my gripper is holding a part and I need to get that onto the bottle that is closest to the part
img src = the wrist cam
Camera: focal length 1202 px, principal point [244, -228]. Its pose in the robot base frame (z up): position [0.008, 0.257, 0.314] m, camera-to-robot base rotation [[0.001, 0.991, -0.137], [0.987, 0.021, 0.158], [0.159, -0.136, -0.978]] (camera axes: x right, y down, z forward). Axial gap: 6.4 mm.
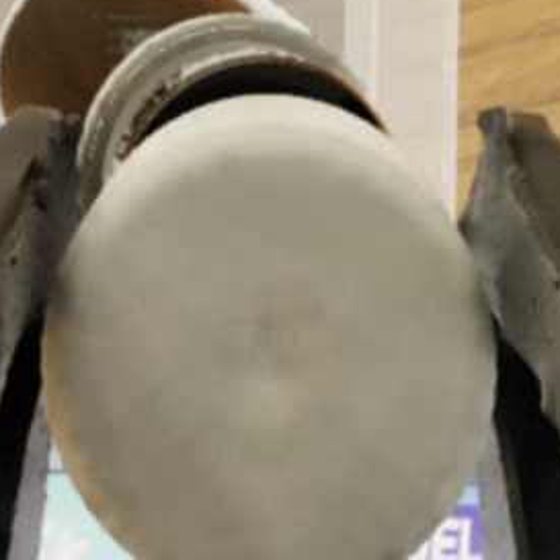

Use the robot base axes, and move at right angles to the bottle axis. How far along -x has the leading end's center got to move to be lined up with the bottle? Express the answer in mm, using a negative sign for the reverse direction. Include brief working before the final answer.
Move right ≈ 0.6 mm, along [0.00, 1.00, 0.00]
Move toward the bottom of the picture ≈ -5.1 mm, along [1.00, 0.00, 0.00]
x: 0.6 × 0.0 + -5.1 × 1.0 = -5.1 mm
Answer: 5.1
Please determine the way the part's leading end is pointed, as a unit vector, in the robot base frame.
[0.01, 0.19, -0.98]
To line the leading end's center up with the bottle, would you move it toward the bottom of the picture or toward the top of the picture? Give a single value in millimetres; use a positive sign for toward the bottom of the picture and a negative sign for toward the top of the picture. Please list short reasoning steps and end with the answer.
Leading end at [269, 297], bottle at [262, 209]
Gap along the axis ≈ 6.4 mm
Pushed straight on, it lands at [255, 274]
Its miss has a component of 64.2 px toward the bottom of the picture
Scale that way ≈ 12.66 px/mm
Offset = 64.2 / 12.66 = 5.1 mm
Answer: -5.1
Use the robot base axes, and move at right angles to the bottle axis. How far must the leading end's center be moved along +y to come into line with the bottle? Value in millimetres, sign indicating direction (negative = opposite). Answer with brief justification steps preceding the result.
Move right ≈ 0.6 mm, along [0.00, 1.00, 0.00]
Move toward the bottom of the picture ≈ -5.1 mm, along [1.00, 0.00, 0.00]
y: 0.6 × 1.0 + -5.1 × 0.0 = 0.6 mm
Answer: 0.6
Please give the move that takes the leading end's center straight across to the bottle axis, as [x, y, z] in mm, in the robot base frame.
[-5.1, 0.7, 0.0]
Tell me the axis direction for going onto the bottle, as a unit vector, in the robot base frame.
[0.00, 0.00, -1.00]
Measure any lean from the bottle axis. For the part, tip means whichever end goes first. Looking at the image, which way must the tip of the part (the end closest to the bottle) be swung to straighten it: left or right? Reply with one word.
left
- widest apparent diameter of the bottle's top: 317 px
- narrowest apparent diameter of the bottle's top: 295 px
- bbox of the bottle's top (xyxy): [111, 55, 407, 369]
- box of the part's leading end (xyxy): [72, 94, 467, 510]
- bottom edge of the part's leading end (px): [269, 510]
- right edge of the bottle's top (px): [409, 204]
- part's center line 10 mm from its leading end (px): [268, 337]
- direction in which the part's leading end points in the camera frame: [0.03, 0.15, 0.99]
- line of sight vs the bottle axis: 16 degrees
